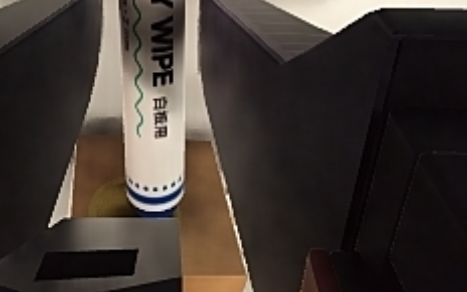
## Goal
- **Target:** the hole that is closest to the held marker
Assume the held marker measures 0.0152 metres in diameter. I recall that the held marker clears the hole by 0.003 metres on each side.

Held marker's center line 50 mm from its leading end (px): (152, 36)
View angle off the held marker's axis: 45°
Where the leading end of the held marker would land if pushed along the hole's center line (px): (152, 214)
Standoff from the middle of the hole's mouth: 4 mm
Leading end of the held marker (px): (155, 202)
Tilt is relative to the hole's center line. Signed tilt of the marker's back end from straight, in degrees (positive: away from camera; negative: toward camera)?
+3°
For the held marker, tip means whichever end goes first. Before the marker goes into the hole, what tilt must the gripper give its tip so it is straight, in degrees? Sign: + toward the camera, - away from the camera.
-3°
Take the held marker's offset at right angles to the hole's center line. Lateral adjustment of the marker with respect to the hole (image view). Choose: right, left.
Left
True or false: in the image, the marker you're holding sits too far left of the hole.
False
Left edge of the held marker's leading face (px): (132, 200)
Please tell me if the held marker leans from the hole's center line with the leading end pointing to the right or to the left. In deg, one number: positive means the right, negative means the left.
11
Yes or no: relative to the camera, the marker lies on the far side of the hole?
Yes
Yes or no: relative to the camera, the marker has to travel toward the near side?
Yes
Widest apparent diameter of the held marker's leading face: 46 px
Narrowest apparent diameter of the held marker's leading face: 36 px
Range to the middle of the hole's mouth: 14.4 cm
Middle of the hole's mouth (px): (135, 213)
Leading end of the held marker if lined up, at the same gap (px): (137, 201)
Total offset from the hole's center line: 5 mm
